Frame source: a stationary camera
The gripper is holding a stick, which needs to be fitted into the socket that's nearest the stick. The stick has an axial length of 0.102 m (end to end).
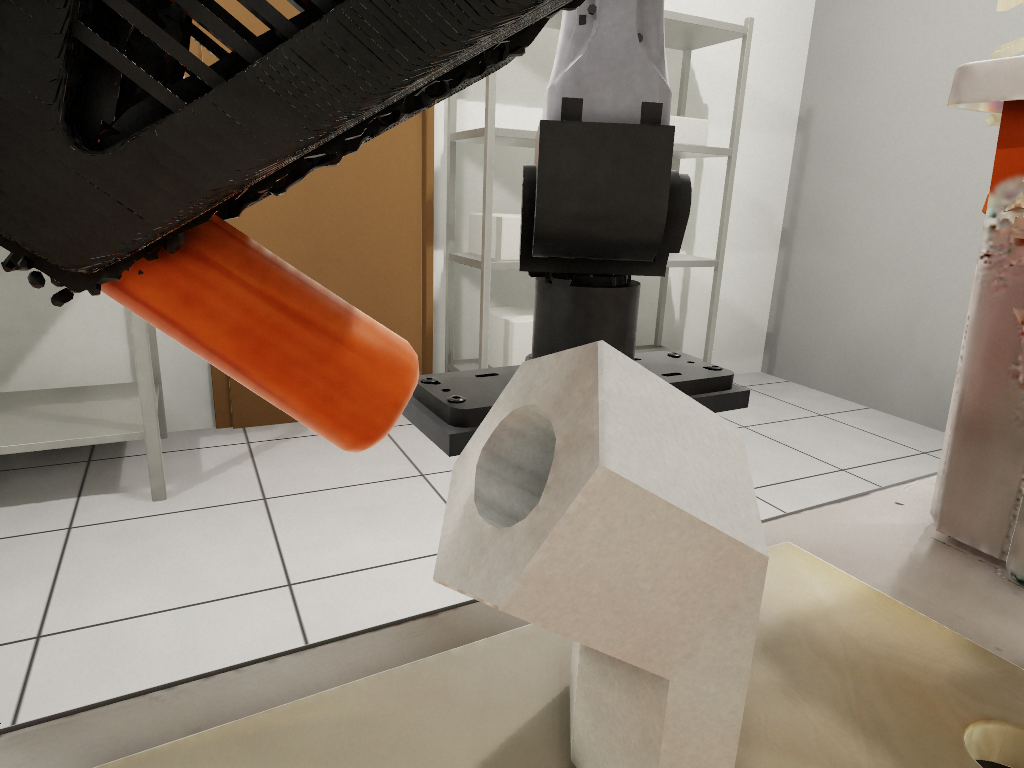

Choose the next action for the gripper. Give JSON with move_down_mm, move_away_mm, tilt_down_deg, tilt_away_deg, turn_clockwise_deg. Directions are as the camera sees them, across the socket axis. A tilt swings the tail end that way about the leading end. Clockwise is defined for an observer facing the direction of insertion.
{"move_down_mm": -0.6, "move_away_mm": 0.3, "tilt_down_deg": 6, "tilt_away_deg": -1, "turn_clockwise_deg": 0}
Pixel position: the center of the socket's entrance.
[512, 464]
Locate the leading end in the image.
[394, 408]
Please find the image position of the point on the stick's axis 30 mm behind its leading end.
[225, 296]
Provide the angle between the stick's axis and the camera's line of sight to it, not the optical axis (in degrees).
77 degrees
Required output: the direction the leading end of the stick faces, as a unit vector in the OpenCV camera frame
[0.76, 0.55, 0.34]
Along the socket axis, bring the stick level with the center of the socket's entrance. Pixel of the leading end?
[511, 467]
